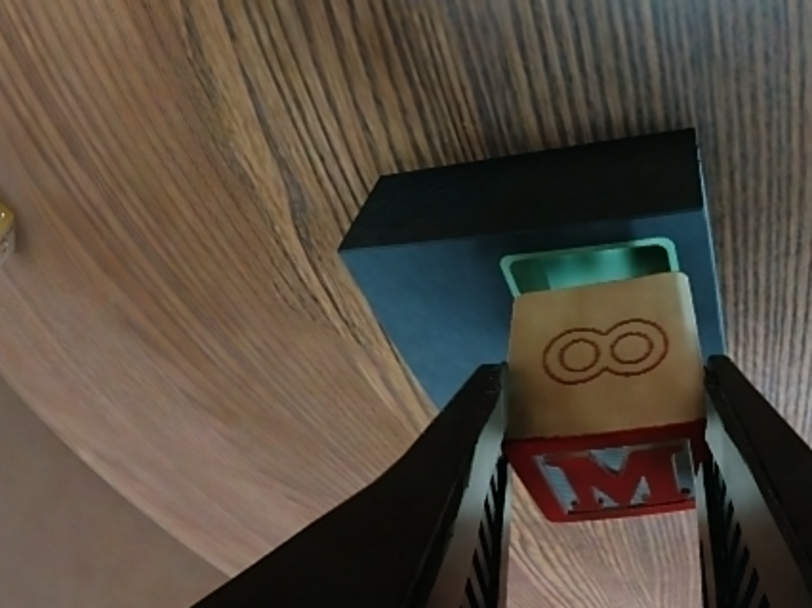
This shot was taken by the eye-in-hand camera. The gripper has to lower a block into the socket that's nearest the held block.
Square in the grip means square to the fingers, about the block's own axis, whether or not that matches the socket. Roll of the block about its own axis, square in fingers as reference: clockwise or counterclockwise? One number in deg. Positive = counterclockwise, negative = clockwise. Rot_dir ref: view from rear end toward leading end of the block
11
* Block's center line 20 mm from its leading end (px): x=616, y=428
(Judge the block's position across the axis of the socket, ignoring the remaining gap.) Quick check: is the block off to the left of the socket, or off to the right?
It's off to the right.
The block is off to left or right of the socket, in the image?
Right
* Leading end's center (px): x=612, y=336
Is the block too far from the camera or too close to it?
Too close to the camera, by 8.8 mm.
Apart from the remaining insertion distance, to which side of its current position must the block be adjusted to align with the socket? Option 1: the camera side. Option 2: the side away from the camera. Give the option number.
2
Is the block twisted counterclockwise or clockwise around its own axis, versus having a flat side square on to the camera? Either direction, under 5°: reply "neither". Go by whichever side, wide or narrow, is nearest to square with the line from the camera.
Counterclockwise
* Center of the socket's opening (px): x=601, y=308
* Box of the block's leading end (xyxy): [510, 266, 699, 391]
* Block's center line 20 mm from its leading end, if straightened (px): x=605, y=427
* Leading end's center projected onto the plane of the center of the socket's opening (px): x=616, y=280
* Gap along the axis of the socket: 15.1 mm
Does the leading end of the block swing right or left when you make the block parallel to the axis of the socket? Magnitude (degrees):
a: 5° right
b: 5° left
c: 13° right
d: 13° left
a
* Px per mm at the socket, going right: 4.7
